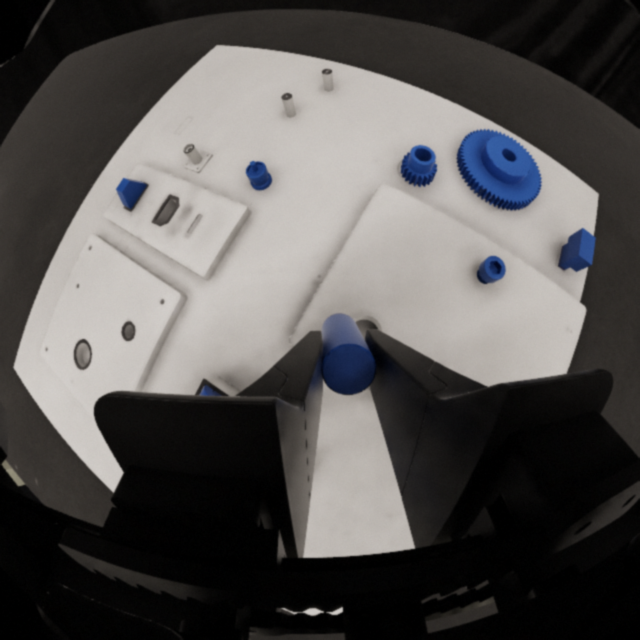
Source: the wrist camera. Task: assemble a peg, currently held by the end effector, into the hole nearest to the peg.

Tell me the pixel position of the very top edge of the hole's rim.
(364, 315)
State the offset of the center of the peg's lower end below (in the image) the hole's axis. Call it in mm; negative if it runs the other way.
0.9
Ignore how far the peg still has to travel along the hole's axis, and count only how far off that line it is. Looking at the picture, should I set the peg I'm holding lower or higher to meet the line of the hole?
higher
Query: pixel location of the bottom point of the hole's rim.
(365, 349)
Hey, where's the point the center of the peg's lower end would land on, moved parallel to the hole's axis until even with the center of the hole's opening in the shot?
(340, 334)
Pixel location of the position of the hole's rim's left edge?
(348, 332)
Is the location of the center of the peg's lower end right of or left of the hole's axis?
Left
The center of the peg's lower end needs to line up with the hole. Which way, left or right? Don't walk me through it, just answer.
Right
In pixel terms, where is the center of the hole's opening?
(365, 332)
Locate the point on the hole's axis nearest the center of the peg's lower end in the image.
(367, 328)
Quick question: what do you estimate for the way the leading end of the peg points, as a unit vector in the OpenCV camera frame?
[0.00, -0.20, 0.98]
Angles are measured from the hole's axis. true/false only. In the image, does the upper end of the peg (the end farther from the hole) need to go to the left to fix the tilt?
true
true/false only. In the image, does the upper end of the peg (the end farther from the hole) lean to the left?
false
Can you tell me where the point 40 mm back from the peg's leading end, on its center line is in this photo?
(346, 360)
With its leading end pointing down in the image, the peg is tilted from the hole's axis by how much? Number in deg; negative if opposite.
-20
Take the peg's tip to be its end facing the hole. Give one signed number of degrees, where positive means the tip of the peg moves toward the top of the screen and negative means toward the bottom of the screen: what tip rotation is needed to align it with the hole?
-20
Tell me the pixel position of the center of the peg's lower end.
(339, 330)
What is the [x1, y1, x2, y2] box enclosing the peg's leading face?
[321, 313, 357, 348]
